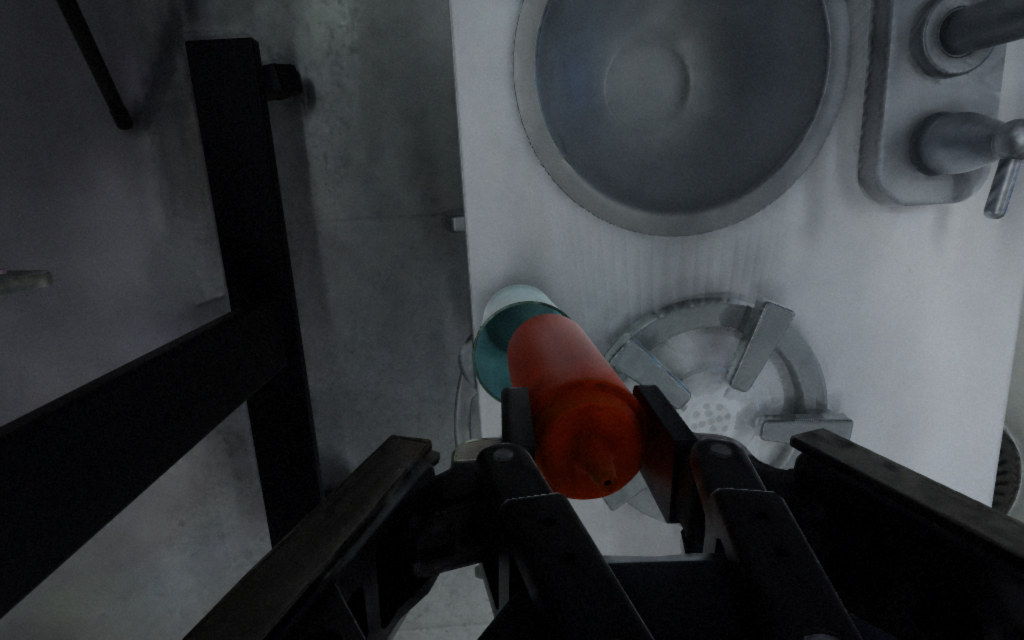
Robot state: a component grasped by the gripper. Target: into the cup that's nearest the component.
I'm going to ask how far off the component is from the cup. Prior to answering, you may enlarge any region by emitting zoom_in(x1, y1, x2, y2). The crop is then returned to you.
zoom_in(420, 220, 690, 490)
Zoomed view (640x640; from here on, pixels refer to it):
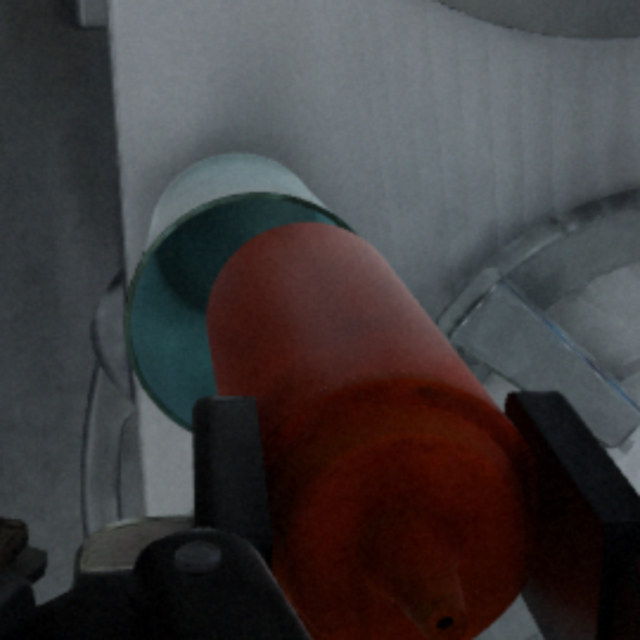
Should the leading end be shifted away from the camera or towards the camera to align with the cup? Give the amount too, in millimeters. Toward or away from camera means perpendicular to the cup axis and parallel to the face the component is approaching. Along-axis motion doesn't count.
Away, 0.5 mm
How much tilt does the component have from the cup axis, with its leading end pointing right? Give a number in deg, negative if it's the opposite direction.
-1
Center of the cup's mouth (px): (257, 323)
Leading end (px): (304, 316)
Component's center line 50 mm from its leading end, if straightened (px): (341, 419)
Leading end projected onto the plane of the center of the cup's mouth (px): (301, 307)
